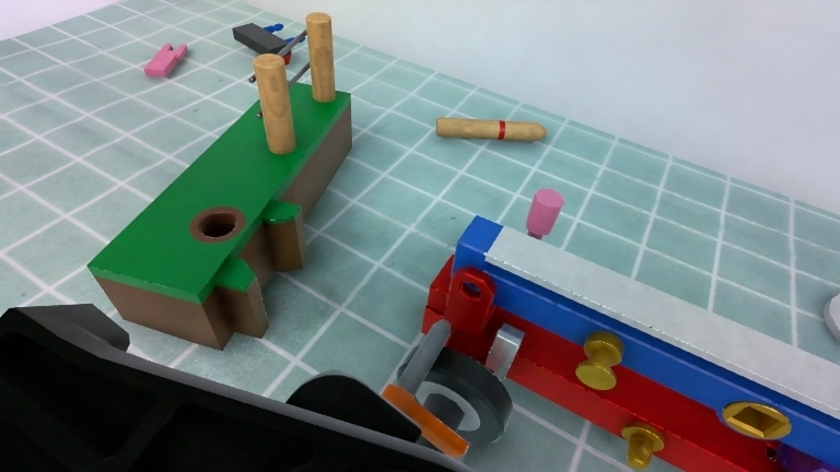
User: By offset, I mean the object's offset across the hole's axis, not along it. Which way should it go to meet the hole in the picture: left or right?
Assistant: Right
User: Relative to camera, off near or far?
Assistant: Far
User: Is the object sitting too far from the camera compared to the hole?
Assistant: Yes
